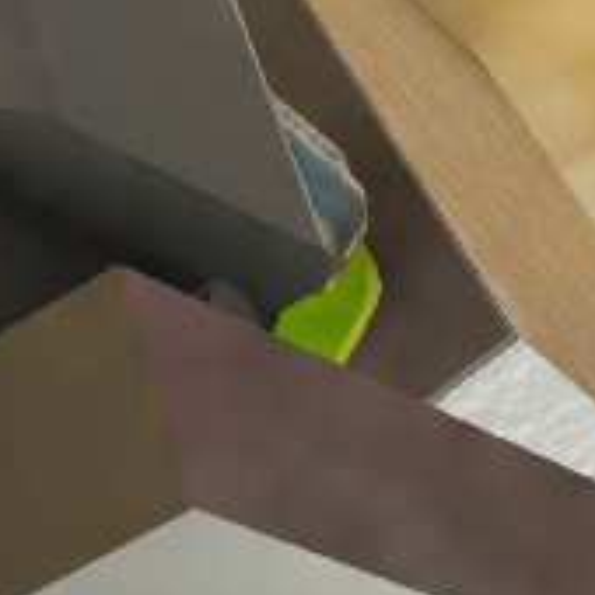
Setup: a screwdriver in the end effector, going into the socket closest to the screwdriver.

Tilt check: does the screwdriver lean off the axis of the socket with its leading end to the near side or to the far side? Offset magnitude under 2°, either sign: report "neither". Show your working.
If it were straight, the screwdriver would be seen about 44° from end-on
It's seen about 49° from end-on
Its back end leans 49 - 44 = 5° to the far side, so its leading end points to the near side
Final answer: Near side

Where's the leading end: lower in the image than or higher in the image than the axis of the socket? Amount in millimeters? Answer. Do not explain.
6.7 mm higher
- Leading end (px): [314, 246]
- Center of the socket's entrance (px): [253, 315]
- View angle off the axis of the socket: 44°
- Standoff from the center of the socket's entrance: 0.6 mm
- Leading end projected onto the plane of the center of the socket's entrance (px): [318, 250]
